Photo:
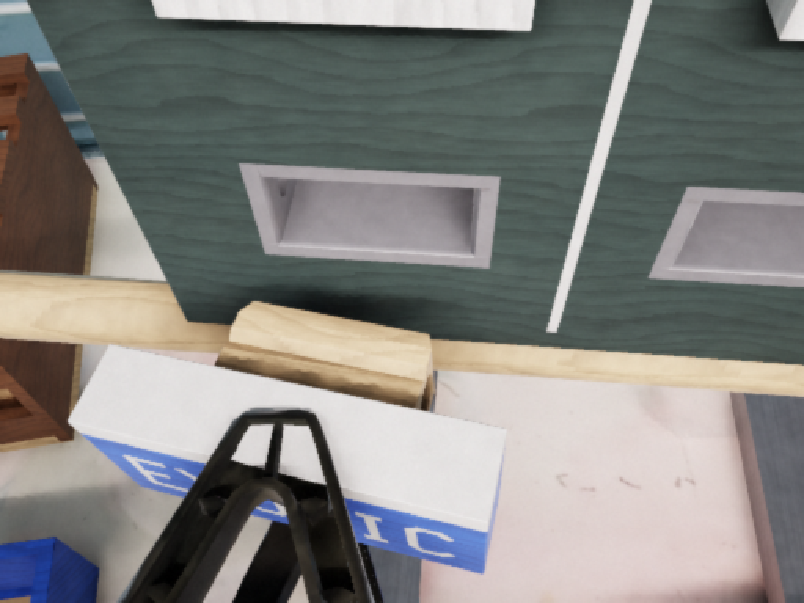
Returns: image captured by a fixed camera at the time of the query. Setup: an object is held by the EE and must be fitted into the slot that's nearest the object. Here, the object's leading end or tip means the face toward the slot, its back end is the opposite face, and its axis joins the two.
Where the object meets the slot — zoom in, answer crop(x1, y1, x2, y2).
crop(110, 100, 590, 580)
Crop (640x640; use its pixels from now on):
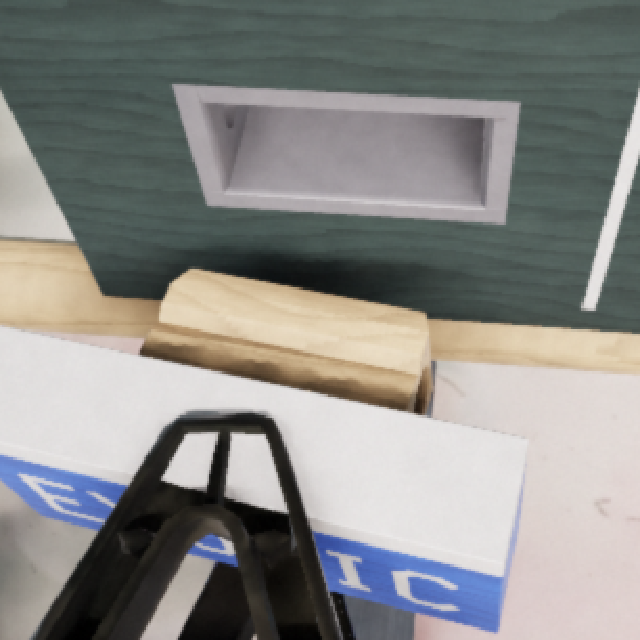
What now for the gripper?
Tilt the object's back end 9 degrees right and 3 degrees towards the camera, pivoting on its leading end. Roll it 3 degrees clockwise, as seen from its back end. Move the object 1.7 mm right and 15.8 mm towards the camera. Then slide it straight in.
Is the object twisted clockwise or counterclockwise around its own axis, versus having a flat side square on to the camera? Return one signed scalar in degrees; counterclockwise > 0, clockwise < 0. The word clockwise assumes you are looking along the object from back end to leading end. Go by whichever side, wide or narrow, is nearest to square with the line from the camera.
18
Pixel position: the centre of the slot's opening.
(349, 158)
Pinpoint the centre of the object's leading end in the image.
(312, 314)
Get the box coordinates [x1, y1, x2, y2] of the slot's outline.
[203, 103, 490, 207]
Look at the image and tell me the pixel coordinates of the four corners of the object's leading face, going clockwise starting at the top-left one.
(187, 264), (429, 310), (433, 362), (211, 318)
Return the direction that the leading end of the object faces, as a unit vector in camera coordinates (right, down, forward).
[0.26, -0.82, 0.52]
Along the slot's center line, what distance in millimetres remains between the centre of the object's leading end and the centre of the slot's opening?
19.3 mm
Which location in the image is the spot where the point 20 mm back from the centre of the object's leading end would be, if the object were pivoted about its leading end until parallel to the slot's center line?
(292, 432)
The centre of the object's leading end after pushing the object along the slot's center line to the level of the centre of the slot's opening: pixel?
(329, 216)
